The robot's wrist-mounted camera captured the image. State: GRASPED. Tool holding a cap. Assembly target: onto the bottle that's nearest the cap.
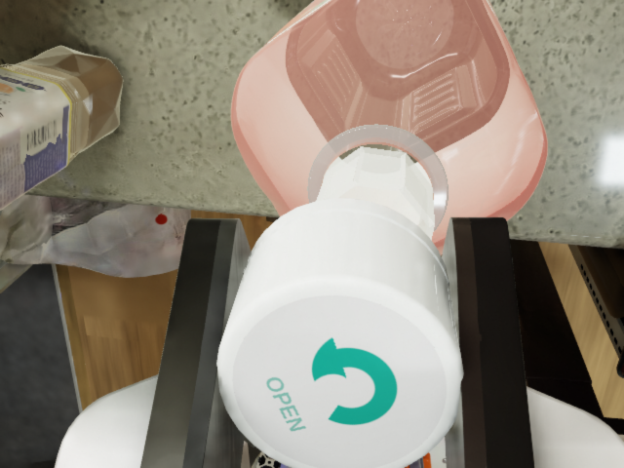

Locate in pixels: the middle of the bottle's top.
[370, 237]

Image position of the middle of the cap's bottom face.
[345, 292]

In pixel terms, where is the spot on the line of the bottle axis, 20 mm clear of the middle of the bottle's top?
[362, 289]

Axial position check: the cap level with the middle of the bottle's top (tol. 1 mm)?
no

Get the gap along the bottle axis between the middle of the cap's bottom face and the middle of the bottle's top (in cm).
3.2

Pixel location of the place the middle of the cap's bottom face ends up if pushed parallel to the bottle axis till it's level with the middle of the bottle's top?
[362, 207]

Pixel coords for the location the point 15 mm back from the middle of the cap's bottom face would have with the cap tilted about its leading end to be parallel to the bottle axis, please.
[333, 353]

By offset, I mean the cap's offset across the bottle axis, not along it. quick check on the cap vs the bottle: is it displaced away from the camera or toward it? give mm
toward the camera, 6 mm

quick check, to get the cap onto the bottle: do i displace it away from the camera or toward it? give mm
away from the camera, 6 mm

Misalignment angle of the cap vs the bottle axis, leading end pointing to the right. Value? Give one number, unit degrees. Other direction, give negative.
-3

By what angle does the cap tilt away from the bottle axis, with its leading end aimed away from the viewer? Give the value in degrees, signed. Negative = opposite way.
2

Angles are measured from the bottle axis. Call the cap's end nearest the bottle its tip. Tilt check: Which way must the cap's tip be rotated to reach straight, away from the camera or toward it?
The tip must be rotated 2° toward the camera.
